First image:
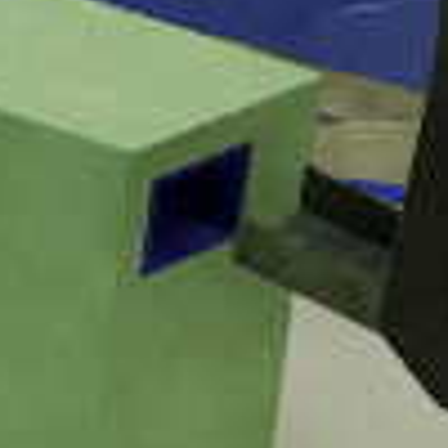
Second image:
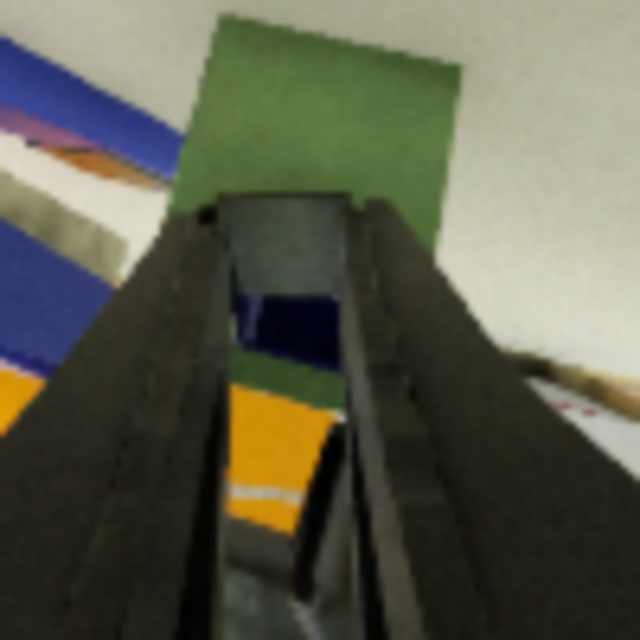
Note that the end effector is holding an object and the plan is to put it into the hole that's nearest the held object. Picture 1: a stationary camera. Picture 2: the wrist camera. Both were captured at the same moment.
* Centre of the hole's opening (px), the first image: x=196, y=208
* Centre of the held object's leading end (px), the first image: x=270, y=212
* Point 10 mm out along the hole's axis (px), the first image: x=283, y=237
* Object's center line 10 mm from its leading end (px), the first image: x=356, y=255
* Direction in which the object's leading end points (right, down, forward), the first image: [-0.82, -0.41, 0.40]
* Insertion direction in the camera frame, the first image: [-0.83, -0.28, 0.49]
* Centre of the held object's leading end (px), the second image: x=288, y=316
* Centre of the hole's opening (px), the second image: x=312, y=317
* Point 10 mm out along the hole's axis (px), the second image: x=313, y=311
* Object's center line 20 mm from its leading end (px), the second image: x=285, y=267
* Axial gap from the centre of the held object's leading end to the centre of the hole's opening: 6.7 mm
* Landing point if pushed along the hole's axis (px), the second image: x=289, y=320
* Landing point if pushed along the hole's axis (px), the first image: x=212, y=193
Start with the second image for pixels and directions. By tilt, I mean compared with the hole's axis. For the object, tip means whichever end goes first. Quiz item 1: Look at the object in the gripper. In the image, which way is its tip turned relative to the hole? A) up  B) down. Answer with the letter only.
B
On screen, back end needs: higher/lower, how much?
Lower, 9°
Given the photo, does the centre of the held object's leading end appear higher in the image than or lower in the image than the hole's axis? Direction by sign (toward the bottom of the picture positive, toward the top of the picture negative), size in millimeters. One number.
0.3
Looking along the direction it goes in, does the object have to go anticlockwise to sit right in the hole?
No
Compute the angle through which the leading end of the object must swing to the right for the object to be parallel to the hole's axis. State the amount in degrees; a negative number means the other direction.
0
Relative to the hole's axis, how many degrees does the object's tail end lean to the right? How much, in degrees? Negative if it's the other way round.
0
